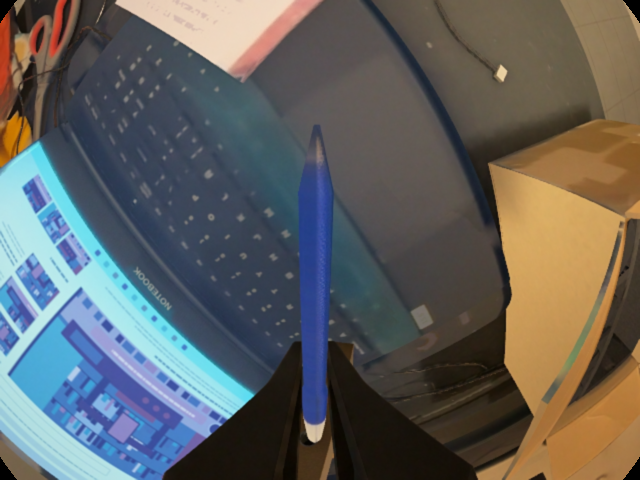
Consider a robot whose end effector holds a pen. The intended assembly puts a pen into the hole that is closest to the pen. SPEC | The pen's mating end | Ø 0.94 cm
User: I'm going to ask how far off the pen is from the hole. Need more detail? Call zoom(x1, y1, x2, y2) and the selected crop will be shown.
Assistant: zoom(280, 380, 380, 480)
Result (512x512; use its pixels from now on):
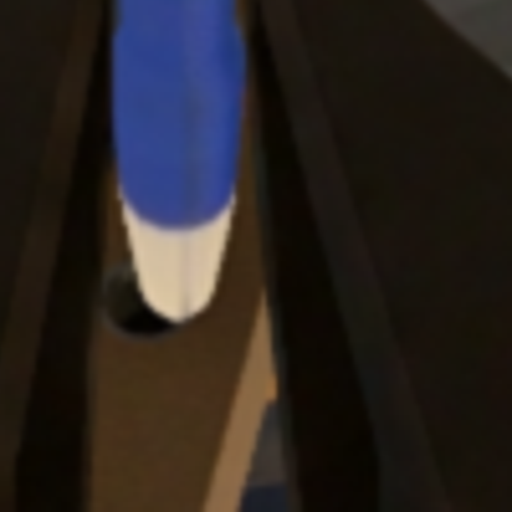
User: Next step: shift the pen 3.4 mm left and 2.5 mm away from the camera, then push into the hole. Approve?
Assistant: Not yet. Swing the pen's back end 4° left, pivoting on its leading end. Then make that move, and guide it straight in.
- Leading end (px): x=177, y=311
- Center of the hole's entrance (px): x=146, y=299
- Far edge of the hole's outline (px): x=139, y=263
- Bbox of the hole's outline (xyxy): [102, 263, 189, 335]
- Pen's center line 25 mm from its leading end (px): x=177, y=225
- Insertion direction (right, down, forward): [0.05, 0.91, 0.40]
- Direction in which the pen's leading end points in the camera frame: [-0.01, 0.92, 0.40]
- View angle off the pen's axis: 23°
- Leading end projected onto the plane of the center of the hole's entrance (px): x=177, y=311
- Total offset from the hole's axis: 4.2 mm
